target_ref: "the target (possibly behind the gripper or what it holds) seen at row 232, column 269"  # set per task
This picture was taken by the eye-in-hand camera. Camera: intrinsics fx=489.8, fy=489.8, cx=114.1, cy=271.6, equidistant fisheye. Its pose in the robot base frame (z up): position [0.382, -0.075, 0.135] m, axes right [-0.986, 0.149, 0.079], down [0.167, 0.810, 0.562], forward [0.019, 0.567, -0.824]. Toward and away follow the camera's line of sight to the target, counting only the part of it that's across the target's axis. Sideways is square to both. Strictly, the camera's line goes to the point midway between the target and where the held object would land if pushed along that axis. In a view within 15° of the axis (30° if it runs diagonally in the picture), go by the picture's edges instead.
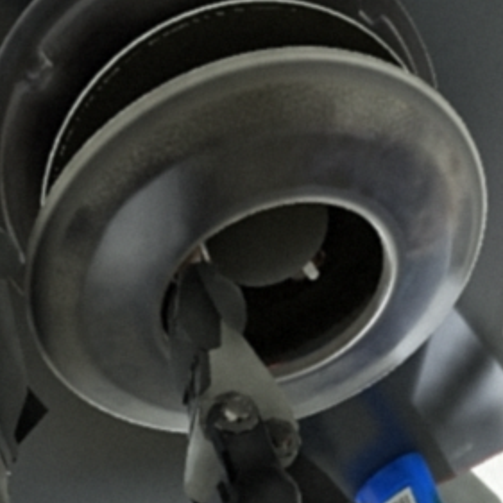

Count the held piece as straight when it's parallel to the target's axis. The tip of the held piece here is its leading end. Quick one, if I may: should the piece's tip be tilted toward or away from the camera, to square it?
Away
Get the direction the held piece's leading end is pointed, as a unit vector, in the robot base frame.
[-0.04, -0.11, -0.99]
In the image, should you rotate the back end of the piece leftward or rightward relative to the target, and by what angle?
Rightward, 5°
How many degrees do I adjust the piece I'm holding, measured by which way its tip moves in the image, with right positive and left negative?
-5°
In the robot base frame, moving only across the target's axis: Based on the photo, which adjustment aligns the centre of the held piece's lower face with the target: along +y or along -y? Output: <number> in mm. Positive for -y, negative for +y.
7
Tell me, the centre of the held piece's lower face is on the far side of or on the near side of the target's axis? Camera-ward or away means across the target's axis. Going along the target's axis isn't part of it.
Far side
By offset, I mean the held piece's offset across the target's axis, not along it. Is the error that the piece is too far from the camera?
Yes
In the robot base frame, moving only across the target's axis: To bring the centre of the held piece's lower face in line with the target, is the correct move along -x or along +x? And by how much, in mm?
5 mm -x
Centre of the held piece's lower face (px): (277, 295)
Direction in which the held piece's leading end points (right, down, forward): [-0.05, -0.65, 0.76]
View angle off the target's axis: 37°
